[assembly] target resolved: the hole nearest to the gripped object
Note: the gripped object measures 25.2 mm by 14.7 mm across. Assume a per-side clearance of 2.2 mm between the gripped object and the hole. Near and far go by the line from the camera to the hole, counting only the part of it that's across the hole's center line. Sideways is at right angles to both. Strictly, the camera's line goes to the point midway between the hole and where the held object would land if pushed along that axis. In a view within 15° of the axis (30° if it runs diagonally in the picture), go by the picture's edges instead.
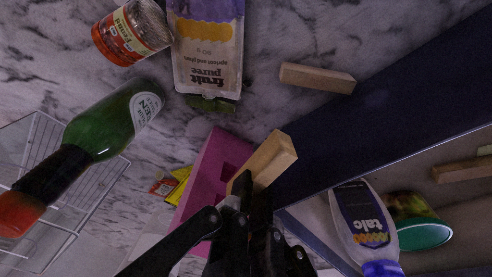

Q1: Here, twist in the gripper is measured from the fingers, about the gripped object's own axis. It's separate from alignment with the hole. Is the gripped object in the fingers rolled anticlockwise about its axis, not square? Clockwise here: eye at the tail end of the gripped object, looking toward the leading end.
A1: yes
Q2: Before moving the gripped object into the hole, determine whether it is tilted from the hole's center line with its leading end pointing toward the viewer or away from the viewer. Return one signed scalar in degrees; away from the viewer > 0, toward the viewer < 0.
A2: -4
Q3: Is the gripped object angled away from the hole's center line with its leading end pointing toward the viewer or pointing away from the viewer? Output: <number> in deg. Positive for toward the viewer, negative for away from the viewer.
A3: 4
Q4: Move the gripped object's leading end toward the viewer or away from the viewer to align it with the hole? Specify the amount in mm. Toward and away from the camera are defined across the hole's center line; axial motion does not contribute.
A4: 0.3 mm toward
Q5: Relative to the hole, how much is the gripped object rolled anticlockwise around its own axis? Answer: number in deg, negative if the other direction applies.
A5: 6
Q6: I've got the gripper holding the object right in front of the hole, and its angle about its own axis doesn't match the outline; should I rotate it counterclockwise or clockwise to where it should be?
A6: Rotate it 6° clockwise.
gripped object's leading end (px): [233, 197]
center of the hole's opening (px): [222, 209]
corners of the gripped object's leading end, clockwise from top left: [226, 184], [239, 188], [240, 212], [225, 207]
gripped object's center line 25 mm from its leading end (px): [248, 182]
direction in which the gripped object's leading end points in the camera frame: [-0.54, 0.68, 0.50]
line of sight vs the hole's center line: 37°
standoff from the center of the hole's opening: 21.9 mm
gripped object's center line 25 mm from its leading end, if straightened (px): [247, 183]
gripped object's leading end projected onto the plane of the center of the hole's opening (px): [222, 208]
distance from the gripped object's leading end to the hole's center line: 0.6 mm
